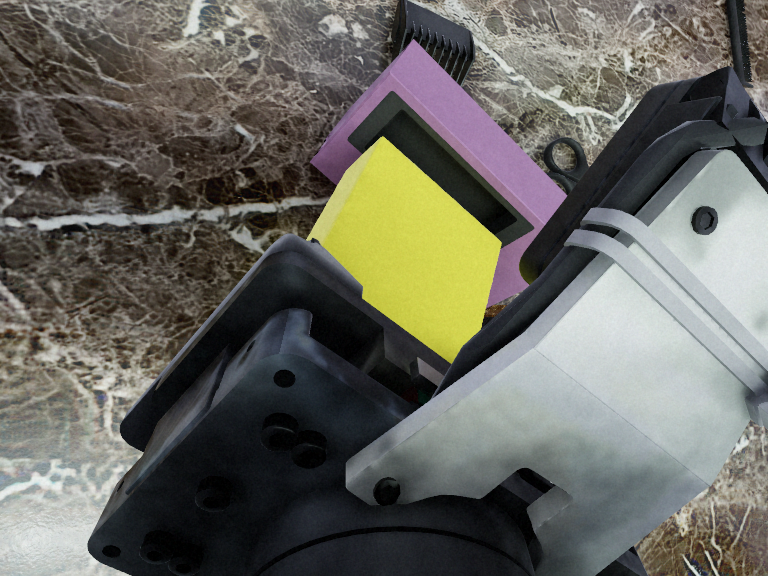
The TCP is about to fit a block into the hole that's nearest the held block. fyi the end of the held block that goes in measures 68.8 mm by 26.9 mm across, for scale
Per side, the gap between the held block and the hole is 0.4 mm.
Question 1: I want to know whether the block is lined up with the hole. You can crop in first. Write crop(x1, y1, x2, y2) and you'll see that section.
crop(300, 80, 610, 390)
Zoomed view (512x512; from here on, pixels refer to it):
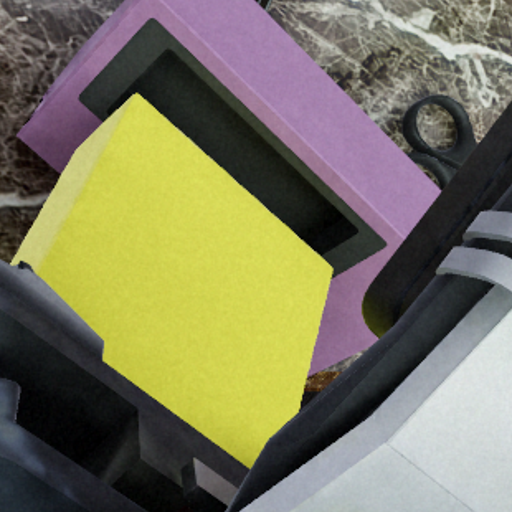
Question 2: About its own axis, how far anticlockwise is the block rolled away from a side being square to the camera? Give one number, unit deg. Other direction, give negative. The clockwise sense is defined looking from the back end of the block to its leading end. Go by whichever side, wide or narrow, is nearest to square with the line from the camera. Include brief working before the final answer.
Across its leading end, its midline runs from (104, 119) to (298, 288)
Square to the camera, that would run from (82, 159) to (330, 257)
So it's rolled about 25° clockwise
=> -25
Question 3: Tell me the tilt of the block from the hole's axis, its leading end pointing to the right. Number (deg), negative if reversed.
-2
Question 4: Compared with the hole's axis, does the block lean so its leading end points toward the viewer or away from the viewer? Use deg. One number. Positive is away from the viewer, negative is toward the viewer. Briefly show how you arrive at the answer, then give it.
If it were straight, the block would be seen about 41° from end-on
It's seen about 43° from end-on
Its back end leans 43 - 41 = 2° away from the viewer, so its leading end points toward the viewer
=> -2
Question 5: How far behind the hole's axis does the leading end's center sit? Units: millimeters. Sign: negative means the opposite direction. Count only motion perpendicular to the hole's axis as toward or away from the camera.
+2.8
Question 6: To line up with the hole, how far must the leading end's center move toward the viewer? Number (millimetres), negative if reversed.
+2.8
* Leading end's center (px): (206, 208)
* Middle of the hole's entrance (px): (232, 171)
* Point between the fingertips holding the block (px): (128, 378)
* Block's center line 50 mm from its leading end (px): (149, 351)
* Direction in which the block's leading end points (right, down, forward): [0.30, -0.73, 0.61]
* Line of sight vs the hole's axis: 38 deg
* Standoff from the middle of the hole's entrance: 14.5 mm
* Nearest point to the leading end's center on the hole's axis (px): (217, 204)
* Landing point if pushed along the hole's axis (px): (221, 175)
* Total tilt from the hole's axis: 3 deg
